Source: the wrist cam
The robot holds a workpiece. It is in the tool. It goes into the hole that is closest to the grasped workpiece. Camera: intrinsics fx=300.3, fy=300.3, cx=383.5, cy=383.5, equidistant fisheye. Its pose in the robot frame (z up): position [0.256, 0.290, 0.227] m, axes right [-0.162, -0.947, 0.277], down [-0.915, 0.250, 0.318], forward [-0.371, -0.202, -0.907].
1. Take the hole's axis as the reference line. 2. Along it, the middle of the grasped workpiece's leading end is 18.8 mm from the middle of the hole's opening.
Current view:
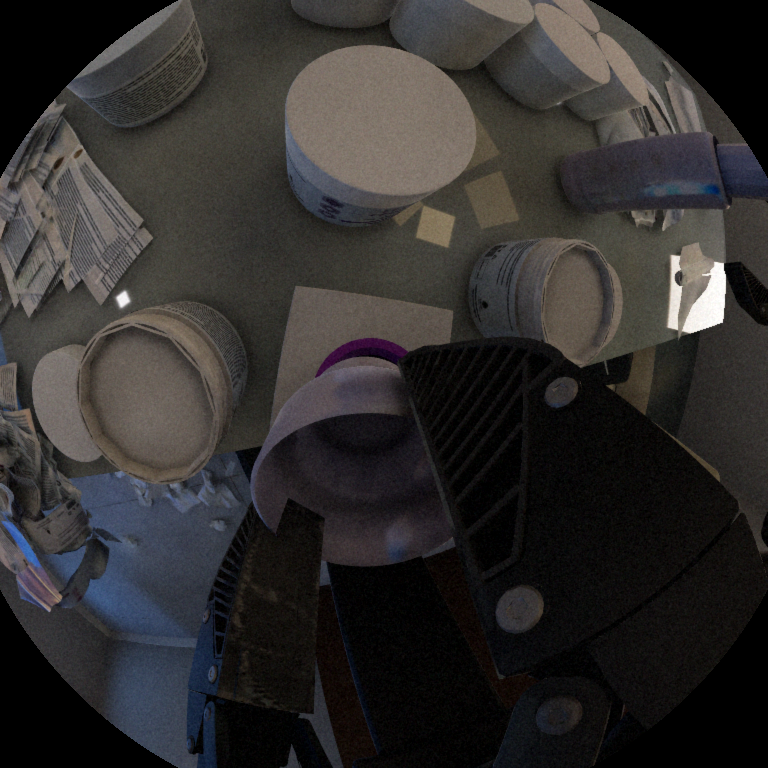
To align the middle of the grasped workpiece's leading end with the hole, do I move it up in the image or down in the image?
Up
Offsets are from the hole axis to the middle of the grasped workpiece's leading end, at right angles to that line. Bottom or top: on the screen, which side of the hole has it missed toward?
bottom
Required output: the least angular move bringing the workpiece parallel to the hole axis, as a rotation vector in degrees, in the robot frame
[5, 27, -6]
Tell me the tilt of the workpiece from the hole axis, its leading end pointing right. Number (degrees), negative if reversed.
-1
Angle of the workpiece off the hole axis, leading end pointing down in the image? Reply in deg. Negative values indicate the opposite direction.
-28
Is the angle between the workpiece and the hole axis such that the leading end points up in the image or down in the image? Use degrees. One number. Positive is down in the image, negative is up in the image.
-28
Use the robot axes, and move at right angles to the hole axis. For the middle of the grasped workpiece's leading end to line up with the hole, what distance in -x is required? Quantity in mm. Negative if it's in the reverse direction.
-3.4
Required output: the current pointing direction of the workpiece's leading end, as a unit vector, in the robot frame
[0.07, -0.22, -0.97]
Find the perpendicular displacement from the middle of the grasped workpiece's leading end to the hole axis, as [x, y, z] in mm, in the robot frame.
[3.4, -4.1, -0.9]
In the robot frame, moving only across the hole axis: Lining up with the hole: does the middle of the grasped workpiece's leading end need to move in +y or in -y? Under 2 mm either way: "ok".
-y
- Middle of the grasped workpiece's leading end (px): [364, 406]
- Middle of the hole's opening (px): [370, 396]
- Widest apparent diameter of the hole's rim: 98 px
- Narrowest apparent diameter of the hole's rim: 97 px
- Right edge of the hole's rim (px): [419, 396]
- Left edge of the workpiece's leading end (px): [310, 406]
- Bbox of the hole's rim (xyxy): [321, 347, 419, 445]
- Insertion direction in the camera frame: [-0.07, 0.05, 1.00]
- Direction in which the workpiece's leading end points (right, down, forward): [-0.07, -0.43, 0.90]
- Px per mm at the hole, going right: 2.1
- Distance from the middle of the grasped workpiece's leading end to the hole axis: 5.4 mm
